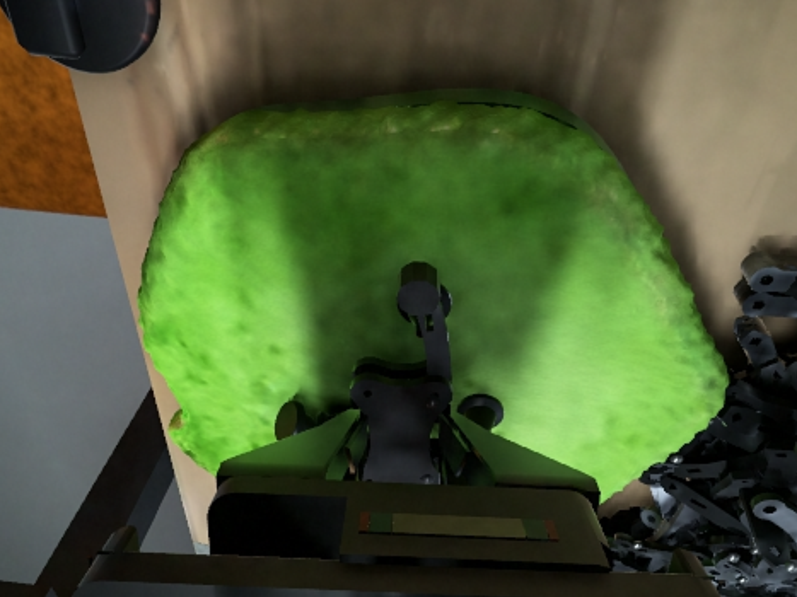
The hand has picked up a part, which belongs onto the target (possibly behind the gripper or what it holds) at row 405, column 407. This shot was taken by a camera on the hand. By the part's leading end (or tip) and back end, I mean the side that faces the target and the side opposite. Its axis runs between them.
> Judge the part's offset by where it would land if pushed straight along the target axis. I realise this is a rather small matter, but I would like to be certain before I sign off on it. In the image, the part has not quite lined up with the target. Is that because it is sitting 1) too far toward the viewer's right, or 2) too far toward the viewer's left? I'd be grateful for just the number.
2

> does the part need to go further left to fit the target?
no

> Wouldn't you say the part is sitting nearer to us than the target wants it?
Yes

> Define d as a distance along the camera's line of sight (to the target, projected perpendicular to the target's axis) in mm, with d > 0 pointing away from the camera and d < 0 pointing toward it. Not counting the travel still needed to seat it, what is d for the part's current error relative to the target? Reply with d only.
-8

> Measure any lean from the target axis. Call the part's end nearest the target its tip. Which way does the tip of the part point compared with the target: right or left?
Left

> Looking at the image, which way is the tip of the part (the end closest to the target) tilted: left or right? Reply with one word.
left

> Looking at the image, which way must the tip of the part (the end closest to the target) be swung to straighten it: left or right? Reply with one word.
right
